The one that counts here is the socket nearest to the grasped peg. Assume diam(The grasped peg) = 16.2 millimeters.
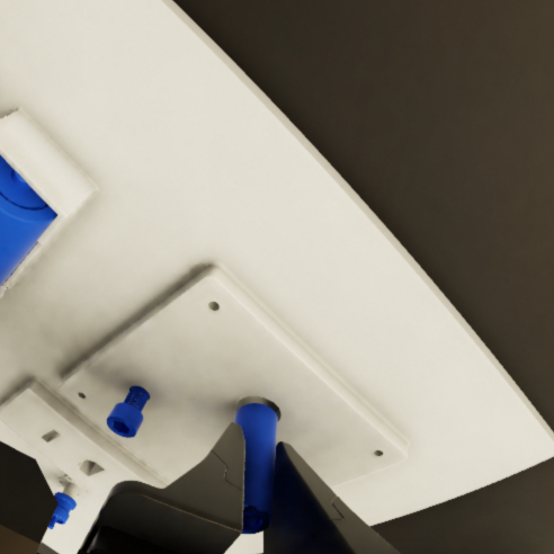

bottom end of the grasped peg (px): (256, 418)
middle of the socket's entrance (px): (258, 411)
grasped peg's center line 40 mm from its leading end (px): (247, 500)
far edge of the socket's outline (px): (254, 425)
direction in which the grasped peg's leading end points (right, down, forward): [0.09, -0.36, 0.93]
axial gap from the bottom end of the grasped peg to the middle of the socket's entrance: 0.0031 m
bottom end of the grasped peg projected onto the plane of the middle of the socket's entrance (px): (257, 412)
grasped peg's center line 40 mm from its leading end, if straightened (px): (228, 505)
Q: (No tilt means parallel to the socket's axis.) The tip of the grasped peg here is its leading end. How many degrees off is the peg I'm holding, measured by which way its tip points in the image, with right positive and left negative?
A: -7°
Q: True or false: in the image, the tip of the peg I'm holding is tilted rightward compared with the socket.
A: False
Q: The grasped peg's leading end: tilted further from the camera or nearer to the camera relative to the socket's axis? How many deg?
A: further, 8°
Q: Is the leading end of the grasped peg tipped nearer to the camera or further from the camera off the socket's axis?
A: further
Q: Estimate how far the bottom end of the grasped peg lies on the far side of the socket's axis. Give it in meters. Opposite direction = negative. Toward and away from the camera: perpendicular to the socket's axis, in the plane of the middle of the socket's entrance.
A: +0.0002
